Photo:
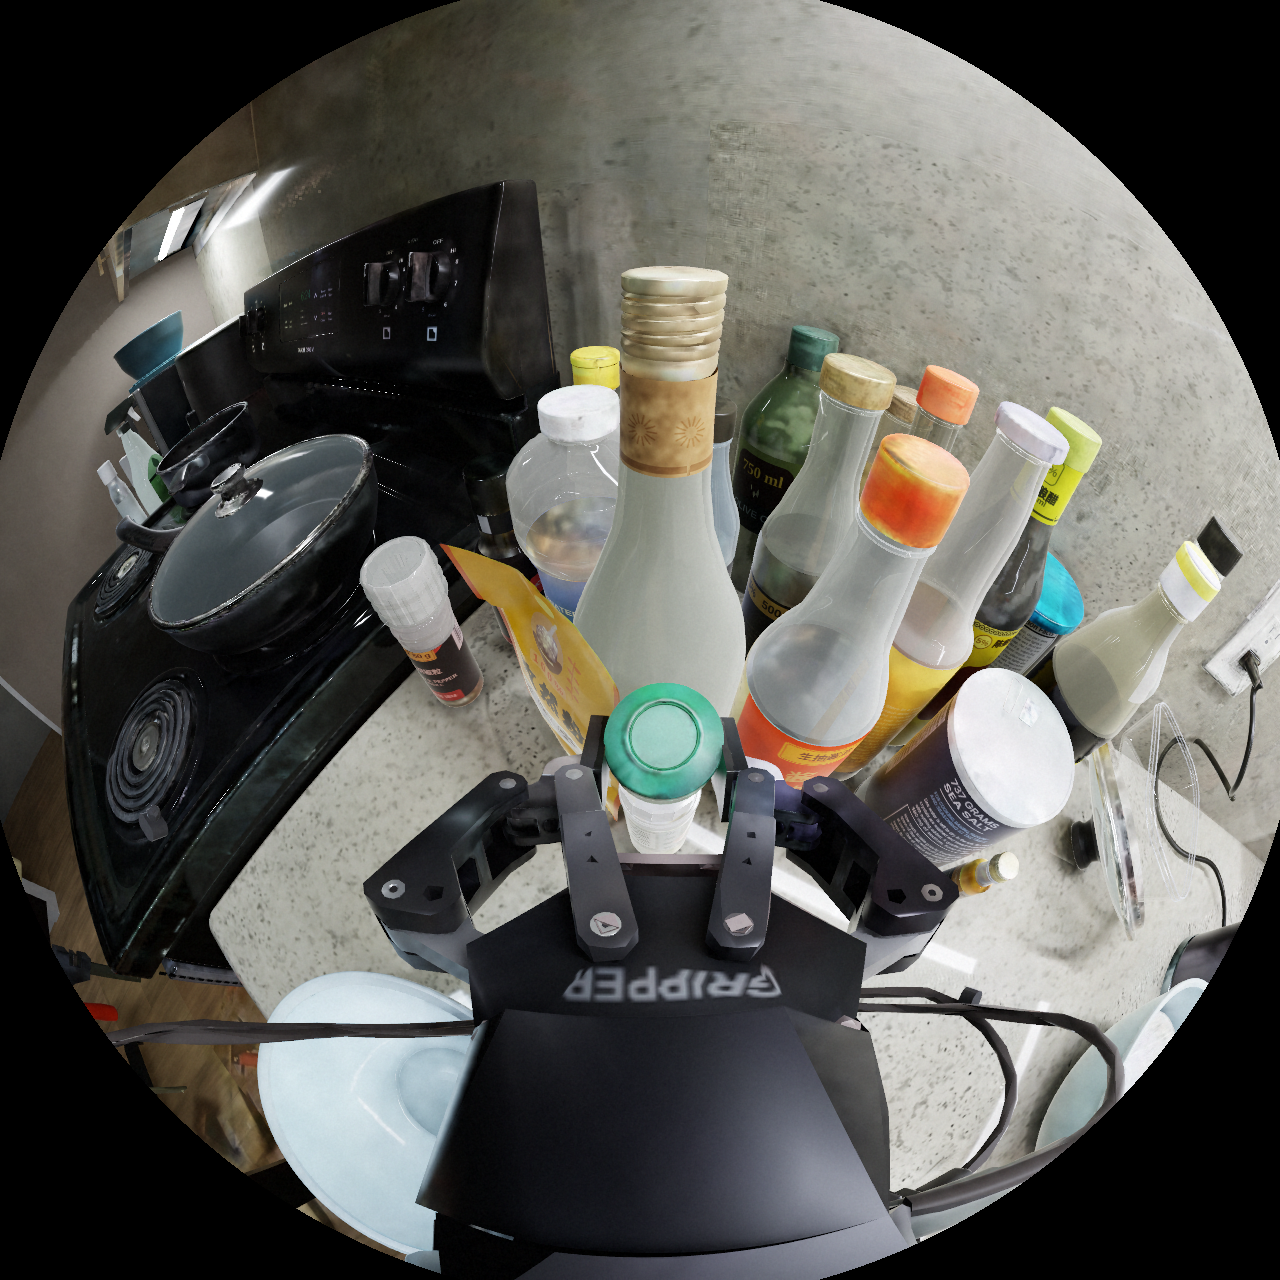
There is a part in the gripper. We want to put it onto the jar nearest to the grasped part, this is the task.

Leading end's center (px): (663, 750)
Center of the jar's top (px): (660, 774)
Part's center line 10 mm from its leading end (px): (665, 742)
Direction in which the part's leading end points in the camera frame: [0.00, 0.49, 0.87]
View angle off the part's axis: 16°
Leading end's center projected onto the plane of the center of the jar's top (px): (660, 778)
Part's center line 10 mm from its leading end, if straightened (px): (665, 739)
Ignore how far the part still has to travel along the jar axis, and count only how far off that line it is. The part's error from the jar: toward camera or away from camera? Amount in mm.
Toward camera, 1.8 mm.
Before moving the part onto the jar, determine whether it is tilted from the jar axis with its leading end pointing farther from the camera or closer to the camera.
Farther
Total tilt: 7°
